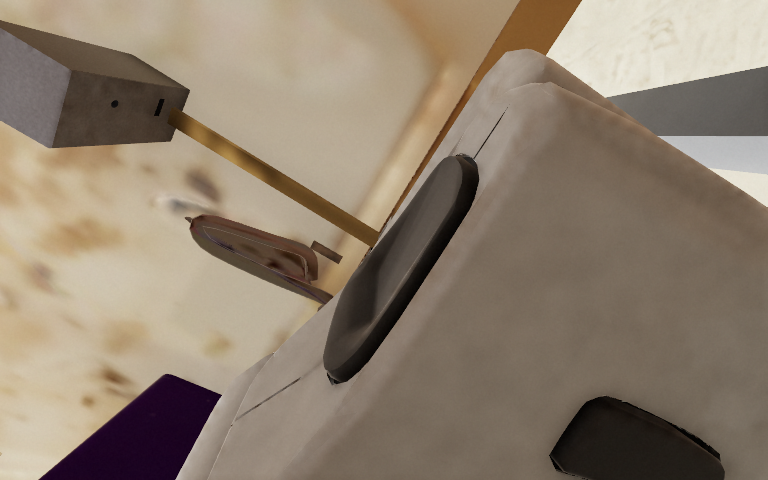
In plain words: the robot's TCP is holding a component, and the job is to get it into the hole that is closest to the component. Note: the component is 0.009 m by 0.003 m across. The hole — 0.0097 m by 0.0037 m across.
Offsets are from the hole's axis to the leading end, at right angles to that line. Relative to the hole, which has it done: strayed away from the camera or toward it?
away

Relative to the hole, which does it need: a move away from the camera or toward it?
toward

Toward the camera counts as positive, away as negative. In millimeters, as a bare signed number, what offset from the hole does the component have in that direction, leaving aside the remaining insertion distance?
-3
